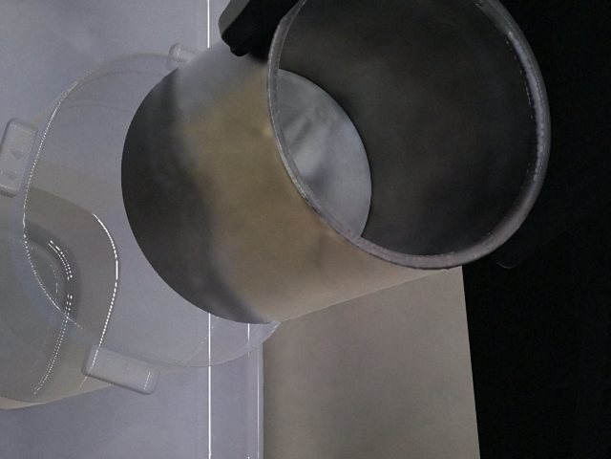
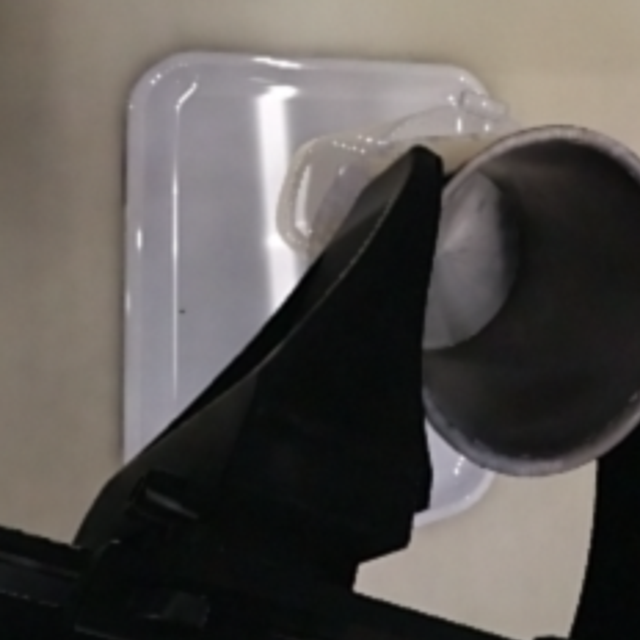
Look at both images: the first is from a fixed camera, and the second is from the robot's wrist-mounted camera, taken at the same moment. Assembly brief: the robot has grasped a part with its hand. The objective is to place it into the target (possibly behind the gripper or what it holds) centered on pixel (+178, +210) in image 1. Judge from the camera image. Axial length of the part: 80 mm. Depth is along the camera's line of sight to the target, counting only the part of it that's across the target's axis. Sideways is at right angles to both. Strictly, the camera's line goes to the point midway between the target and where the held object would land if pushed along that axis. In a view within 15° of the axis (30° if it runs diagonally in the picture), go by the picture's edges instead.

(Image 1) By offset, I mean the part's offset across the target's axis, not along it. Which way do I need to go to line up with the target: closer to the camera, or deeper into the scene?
Closer to the camera.
